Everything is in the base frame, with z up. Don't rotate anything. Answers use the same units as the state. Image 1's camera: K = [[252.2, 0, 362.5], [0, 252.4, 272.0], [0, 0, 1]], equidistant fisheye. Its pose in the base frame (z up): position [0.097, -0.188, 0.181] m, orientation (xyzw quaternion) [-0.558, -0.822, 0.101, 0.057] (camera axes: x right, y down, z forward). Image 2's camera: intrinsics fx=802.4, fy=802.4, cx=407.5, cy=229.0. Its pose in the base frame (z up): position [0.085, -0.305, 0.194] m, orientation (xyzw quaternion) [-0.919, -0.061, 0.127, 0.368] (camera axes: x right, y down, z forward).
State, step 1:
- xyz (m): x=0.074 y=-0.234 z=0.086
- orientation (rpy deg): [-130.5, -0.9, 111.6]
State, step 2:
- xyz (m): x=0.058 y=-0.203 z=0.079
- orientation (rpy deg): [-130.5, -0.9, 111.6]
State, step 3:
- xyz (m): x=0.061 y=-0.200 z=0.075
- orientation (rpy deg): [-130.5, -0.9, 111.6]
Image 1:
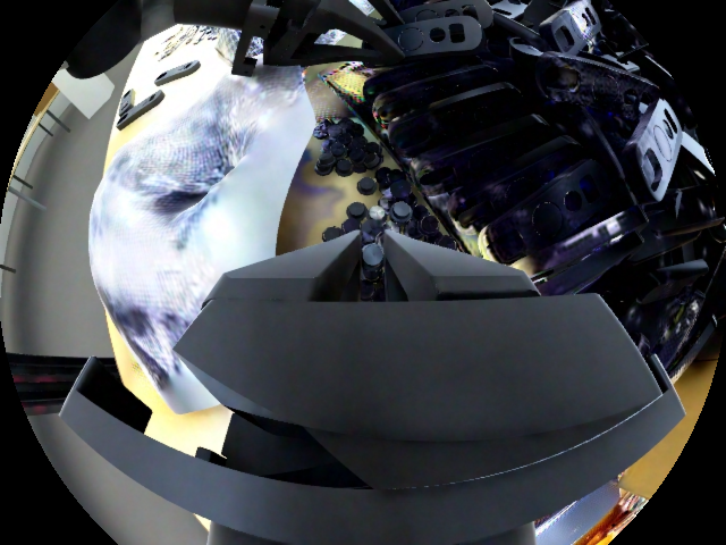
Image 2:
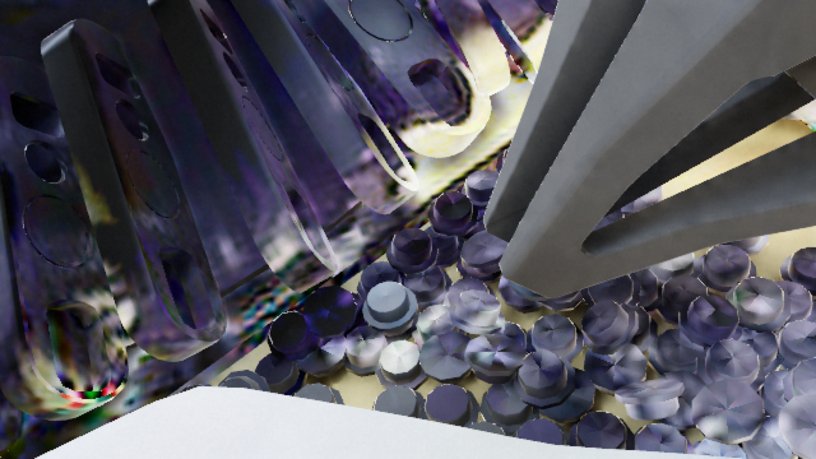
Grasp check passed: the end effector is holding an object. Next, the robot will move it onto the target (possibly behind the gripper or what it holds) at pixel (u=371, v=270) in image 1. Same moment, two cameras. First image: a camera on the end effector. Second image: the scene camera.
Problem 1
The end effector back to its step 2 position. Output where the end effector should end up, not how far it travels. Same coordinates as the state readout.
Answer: x=0.058 y=-0.203 z=0.079
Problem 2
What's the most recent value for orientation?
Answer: [-130.5, -0.9, 111.6]
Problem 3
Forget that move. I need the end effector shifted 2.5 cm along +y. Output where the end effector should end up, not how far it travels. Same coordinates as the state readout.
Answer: x=0.061 y=-0.175 z=0.075
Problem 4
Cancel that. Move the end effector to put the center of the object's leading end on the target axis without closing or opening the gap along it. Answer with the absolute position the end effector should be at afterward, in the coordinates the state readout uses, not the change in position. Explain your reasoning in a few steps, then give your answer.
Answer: Now at x=0.061 y=-0.200 z=0.075
Move by x=0.002 y=0.000 z=0.000
x: 0.061 + 0.002 = 0.063
y: -0.200 + 0.000 = -0.200
z: 0.075 + 0.000 = 0.075
Final answer: x=0.063 y=-0.200 z=0.075
